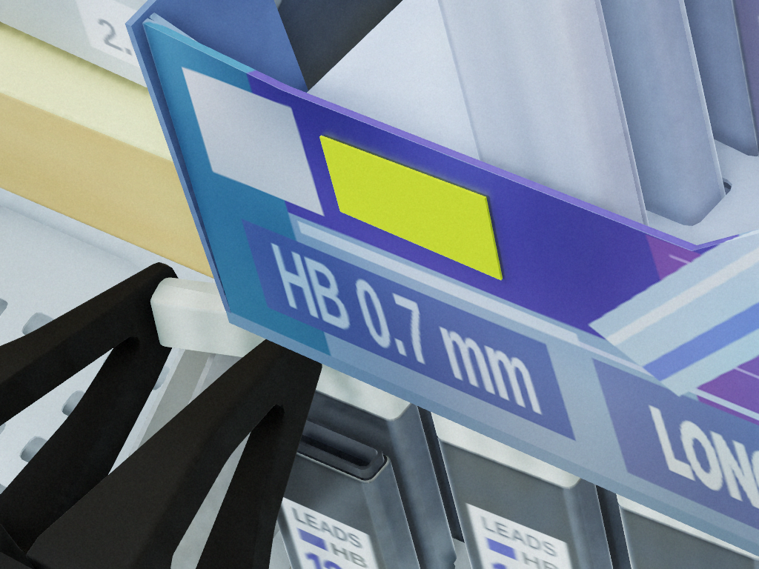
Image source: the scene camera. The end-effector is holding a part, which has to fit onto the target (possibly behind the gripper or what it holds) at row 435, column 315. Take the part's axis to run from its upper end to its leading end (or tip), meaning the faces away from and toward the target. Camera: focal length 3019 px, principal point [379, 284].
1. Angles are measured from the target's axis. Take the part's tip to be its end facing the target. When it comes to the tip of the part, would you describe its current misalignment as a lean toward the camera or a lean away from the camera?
Toward
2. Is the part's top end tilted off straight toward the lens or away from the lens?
Away from the lens, 2 degrees.
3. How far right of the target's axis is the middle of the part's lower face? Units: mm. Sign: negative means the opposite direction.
-9.2
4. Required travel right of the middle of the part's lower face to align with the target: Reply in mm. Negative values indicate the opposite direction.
9.2
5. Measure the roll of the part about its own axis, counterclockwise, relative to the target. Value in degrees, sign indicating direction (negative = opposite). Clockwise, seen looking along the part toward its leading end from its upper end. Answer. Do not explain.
18
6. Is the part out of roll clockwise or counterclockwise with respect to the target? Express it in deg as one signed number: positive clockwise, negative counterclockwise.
-18
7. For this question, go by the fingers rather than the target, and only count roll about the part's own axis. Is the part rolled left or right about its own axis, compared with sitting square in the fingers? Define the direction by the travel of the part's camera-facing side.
right
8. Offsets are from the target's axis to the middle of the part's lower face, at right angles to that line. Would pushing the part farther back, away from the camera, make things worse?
Yes
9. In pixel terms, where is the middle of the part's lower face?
[239, 343]
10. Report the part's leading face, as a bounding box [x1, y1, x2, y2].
[157, 319, 322, 367]
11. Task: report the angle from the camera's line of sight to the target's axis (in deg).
45
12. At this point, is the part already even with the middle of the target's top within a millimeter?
no
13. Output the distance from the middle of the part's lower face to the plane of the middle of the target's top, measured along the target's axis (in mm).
19.4
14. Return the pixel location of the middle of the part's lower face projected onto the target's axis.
[295, 367]
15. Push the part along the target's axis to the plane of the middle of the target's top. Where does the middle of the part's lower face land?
[259, 410]
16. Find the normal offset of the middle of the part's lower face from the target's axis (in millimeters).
14.6
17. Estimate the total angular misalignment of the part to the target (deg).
4
